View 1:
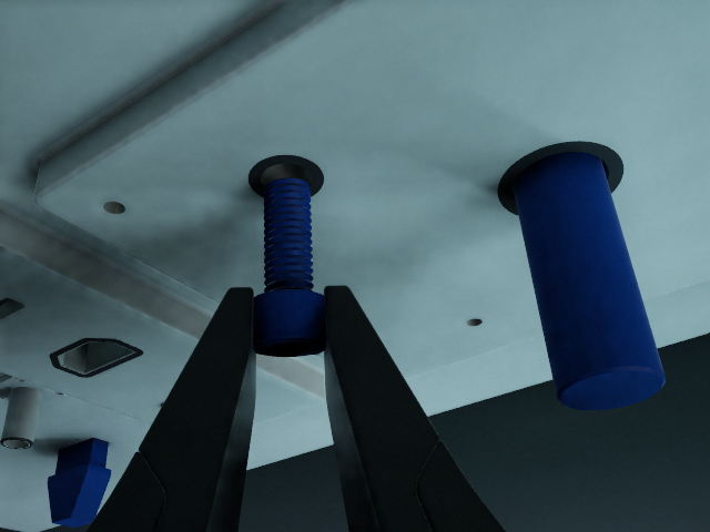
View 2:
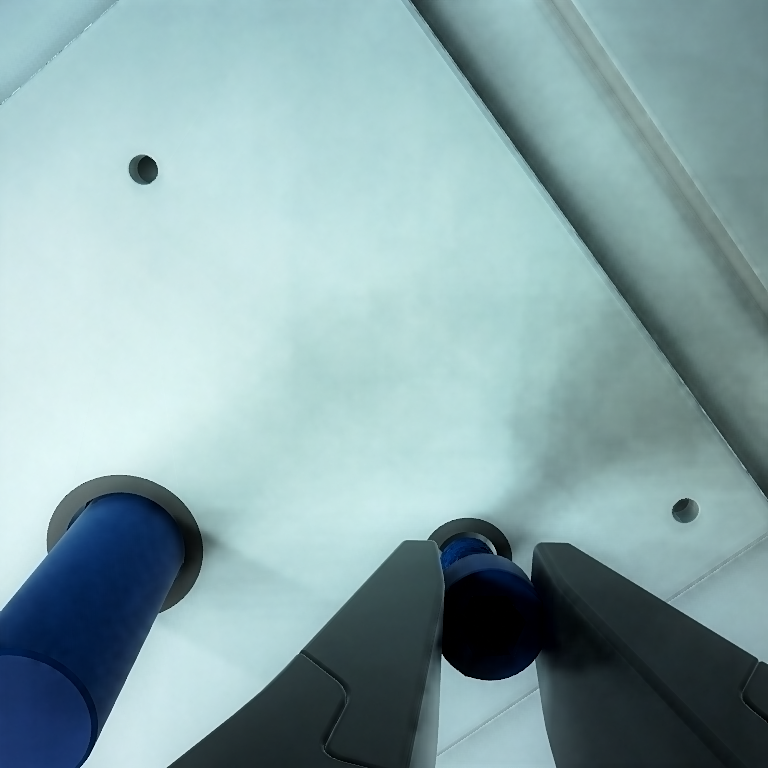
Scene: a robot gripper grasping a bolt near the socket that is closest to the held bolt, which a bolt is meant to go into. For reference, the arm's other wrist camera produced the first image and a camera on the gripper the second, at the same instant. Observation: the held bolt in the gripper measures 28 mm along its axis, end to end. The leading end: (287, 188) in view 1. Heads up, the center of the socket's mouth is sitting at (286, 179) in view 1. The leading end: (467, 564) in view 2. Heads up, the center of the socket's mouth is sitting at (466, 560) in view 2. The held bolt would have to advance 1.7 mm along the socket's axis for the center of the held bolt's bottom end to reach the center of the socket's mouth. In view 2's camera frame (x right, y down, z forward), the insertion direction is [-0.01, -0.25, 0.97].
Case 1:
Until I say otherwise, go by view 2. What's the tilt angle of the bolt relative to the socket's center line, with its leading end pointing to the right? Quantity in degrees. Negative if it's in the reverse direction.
-2
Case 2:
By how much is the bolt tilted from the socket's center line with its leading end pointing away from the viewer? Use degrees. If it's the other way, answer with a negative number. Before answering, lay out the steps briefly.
If it were straight, the bolt would be seen about 26° from end-on
It's seen about 14° from end-on
Its back end leans 26 - 14 = 12° toward the viewer, so its leading end points away from the viewer
Answer: +12
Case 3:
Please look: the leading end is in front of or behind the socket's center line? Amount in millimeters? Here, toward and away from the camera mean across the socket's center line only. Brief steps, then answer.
View 2: leading end at (467, 564), socket at (466, 560)
View 1: leading end at (287, 188), socket at (286, 179)
Let g be the gap along the axis, d the offset away from view 2's camera, and s the offset to the right in view 2
s ≈ -0.1 mm
In view 2 it looks 0.6 mm out along the axis: 0.44 g + 0.9 d = 0.6
In view 1 it looks 1.5 mm out along the axis: 0.78 g - 0.61 d + 0.15 s = 1.5
Solving: g = 1.8 mm, d = -0.2 mm
Answer: In front, 0.2 mm
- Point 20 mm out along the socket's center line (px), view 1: (286, 277)
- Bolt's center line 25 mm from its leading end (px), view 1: (289, 328)
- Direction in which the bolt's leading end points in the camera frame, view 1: [-0.05, -0.94, 0.34]
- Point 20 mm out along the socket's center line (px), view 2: (482, 632)
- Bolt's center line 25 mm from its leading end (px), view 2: (487, 616)
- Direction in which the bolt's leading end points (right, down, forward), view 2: [0.00, -0.04, 1.00]
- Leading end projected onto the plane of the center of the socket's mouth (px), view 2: (465, 559)
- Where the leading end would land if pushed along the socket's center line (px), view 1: (287, 180)
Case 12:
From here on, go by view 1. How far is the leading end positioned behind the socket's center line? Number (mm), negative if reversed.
+0.2
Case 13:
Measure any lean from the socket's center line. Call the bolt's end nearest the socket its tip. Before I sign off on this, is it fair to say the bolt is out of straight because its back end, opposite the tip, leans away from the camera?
Yes
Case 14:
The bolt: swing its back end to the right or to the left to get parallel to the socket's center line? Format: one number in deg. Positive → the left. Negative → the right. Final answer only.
+1
